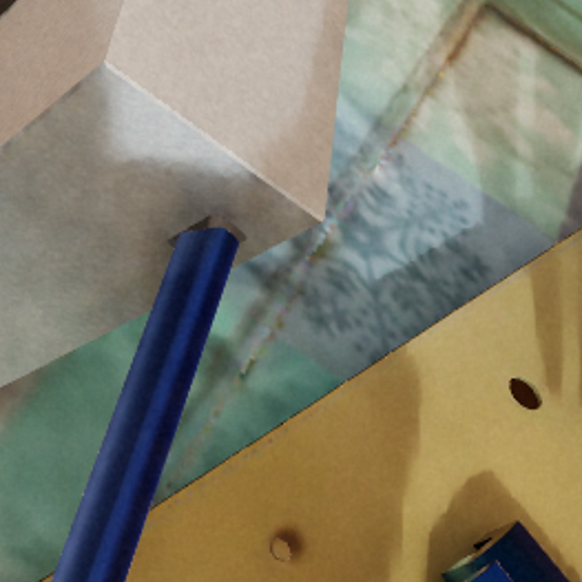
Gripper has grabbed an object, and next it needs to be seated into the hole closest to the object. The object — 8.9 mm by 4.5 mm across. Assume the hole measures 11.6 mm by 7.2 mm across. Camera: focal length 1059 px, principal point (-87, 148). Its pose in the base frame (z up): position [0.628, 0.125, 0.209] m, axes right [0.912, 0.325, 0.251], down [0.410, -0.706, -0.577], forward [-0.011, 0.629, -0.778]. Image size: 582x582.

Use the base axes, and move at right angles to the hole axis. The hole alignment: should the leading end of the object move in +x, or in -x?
+x

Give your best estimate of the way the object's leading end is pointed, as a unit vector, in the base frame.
[0.05, 0.97, 0.22]

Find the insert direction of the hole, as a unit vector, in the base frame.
[0.00, 1.00, 0.00]

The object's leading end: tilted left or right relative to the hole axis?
Right

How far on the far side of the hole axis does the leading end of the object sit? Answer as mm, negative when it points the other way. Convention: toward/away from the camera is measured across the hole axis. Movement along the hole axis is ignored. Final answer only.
-4.5

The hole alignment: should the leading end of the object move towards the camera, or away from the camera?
Away

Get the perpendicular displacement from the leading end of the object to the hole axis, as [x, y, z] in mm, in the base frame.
[1.2, 0.0, -4.3]

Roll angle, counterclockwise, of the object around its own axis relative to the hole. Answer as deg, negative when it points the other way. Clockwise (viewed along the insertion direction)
-11

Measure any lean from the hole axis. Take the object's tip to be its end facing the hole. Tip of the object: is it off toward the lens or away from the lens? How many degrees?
Toward the lens, 11°

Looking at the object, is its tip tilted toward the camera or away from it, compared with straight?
toward
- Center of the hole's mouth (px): (207, 239)
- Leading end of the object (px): (210, 237)
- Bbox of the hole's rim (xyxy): [164, 211, 251, 265]
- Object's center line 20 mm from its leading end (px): (168, 355)
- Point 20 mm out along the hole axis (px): (185, 346)
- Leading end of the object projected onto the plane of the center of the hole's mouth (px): (213, 221)
